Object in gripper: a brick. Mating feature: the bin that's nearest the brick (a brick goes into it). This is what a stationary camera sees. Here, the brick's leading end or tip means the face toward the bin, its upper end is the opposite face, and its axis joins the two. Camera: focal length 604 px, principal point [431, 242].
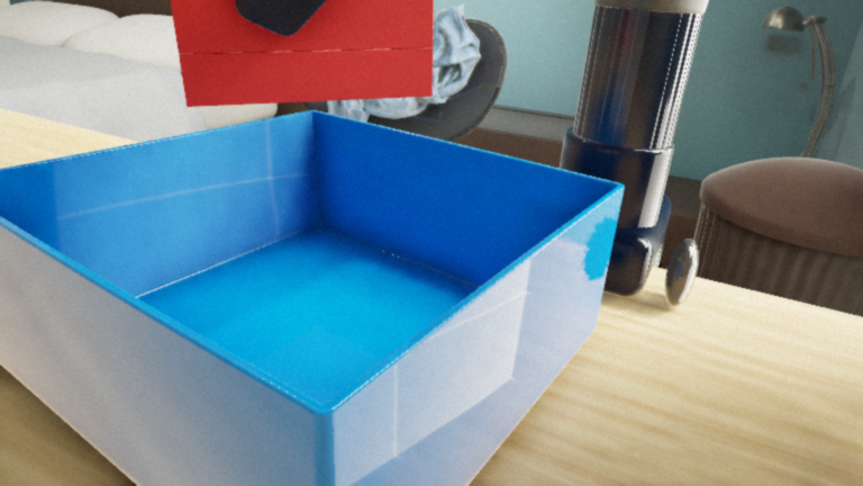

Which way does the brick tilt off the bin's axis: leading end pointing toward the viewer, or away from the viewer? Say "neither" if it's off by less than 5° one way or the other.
neither
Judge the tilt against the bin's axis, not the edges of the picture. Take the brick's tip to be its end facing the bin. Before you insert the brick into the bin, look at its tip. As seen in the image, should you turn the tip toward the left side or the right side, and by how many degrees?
The left side, 3.2 degrees
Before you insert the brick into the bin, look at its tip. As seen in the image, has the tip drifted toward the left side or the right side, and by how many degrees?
The right side, 3.2 degrees
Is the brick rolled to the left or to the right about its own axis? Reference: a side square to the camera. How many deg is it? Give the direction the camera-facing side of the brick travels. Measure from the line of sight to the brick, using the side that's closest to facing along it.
4.4° right
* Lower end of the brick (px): [312, 93]
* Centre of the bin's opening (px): [314, 183]
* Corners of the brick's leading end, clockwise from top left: [193, 91], [414, 83], [432, 96], [186, 107]
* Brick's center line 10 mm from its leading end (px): [308, 43]
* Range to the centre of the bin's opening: 13.8 cm
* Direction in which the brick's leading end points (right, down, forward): [-0.01, 0.91, 0.42]
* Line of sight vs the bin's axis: 71.5°
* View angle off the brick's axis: 79.2°
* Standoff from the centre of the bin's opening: 19.7 mm
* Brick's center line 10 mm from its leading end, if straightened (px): [311, 43]
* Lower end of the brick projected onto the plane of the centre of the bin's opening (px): [313, 183]
